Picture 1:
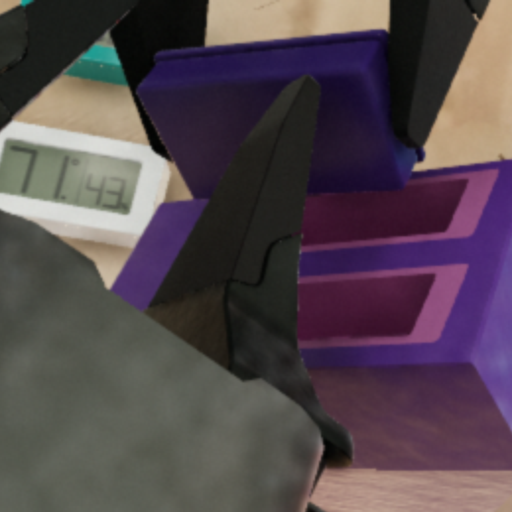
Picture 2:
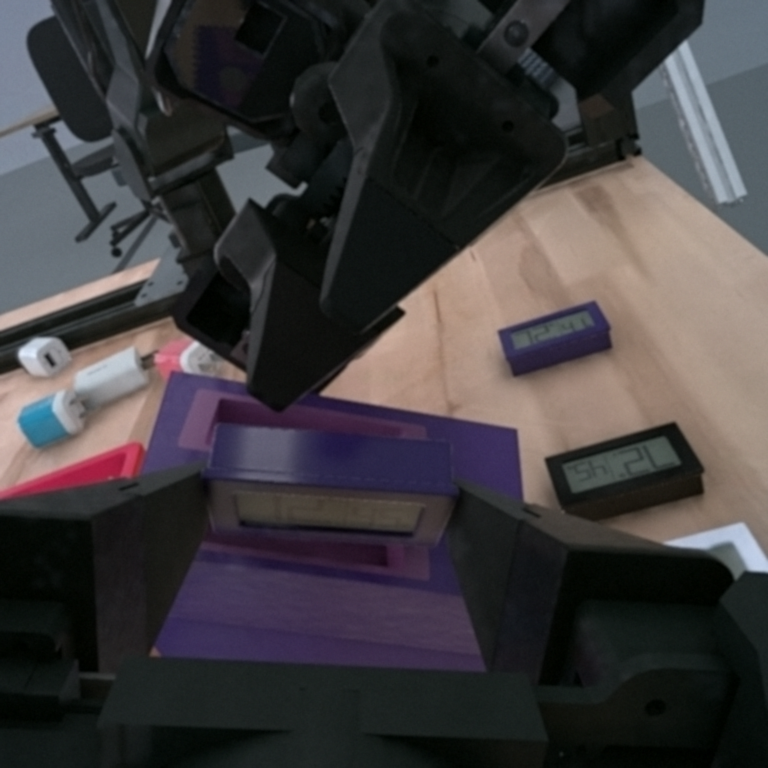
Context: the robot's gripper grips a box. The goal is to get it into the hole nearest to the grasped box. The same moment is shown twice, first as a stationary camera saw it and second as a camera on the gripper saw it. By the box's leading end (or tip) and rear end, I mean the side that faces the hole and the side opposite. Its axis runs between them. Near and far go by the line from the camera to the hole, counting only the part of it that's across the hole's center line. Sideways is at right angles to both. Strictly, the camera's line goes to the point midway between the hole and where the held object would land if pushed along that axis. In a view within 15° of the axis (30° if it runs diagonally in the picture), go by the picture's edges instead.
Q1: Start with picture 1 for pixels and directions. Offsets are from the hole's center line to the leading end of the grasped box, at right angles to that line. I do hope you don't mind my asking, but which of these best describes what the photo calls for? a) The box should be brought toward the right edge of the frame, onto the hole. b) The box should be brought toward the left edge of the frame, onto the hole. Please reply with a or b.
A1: a

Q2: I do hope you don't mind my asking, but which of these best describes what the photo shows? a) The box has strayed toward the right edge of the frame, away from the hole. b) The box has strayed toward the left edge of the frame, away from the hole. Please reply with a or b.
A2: b

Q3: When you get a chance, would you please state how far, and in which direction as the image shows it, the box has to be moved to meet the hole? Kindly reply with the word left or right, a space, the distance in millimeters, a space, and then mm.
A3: right 4 mm

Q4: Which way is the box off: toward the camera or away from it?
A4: Away from the camera, 5 mm.

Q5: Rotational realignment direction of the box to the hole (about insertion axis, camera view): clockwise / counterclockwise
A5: clockwise

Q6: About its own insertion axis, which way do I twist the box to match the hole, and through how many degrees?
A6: Clockwise, through 2 degrees.

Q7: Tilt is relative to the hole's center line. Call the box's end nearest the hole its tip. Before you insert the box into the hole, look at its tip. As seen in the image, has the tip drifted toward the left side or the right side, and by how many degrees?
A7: The left side, 8 degrees

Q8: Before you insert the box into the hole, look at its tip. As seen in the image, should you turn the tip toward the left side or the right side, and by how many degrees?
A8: The right side, 8 degrees

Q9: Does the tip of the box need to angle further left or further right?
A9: Further right
